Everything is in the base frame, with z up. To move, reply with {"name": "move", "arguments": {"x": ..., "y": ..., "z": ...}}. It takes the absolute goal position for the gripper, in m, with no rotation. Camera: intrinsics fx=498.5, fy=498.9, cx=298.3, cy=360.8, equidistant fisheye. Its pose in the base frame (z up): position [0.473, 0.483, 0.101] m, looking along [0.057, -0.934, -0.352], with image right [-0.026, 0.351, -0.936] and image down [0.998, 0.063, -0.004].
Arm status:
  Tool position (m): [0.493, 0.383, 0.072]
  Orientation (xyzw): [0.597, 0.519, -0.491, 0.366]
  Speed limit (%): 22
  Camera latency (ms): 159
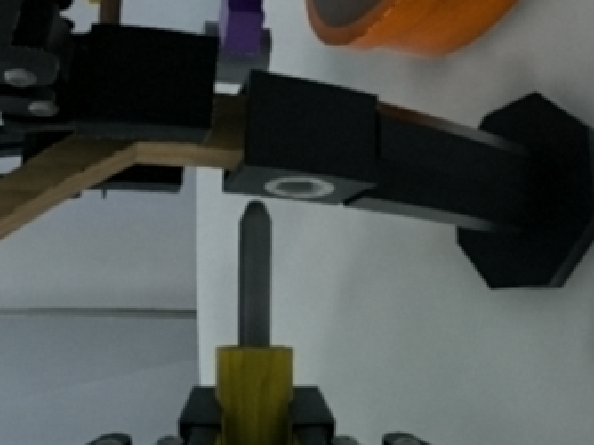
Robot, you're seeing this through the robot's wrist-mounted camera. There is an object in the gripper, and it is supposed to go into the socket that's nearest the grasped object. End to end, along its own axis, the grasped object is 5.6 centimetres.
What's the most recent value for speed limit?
22%
